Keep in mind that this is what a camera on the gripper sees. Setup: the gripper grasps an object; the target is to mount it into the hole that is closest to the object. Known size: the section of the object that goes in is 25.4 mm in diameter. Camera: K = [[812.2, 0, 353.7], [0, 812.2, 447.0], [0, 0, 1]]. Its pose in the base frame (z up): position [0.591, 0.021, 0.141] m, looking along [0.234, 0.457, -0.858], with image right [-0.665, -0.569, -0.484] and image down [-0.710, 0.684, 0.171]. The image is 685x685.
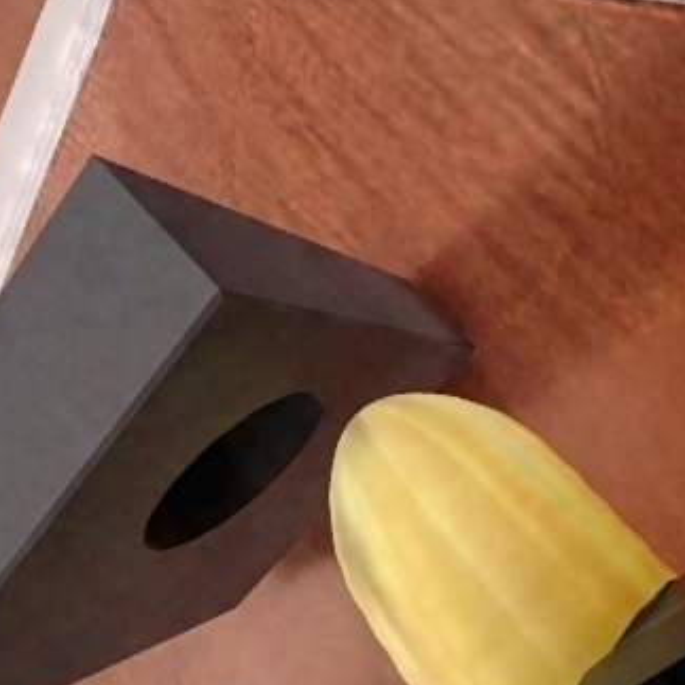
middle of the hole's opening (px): (238, 472)
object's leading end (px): (360, 412)
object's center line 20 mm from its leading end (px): (478, 551)
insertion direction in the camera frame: [-0.66, -0.71, 0.23]
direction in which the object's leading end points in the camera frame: [-0.64, -0.76, 0.15]
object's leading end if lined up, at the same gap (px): (282, 523)
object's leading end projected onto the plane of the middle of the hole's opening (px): (307, 356)
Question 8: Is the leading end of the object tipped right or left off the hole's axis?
right
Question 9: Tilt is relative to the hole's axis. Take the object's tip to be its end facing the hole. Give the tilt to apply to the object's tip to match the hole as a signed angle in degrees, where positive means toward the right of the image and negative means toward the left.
-3°
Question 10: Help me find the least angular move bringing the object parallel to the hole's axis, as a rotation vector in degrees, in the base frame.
[0, 3, 5]
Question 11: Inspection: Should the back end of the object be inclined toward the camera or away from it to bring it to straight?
The back end should be inclined 5° toward the camera.
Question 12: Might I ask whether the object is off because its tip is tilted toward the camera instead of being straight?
Yes
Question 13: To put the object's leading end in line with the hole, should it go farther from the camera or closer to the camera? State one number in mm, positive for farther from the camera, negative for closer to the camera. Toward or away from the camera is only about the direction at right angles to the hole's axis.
14.7
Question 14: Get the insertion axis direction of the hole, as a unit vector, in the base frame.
[1.00, 0.00, 0.00]
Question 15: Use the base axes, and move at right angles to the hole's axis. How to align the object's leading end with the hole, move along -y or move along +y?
+y
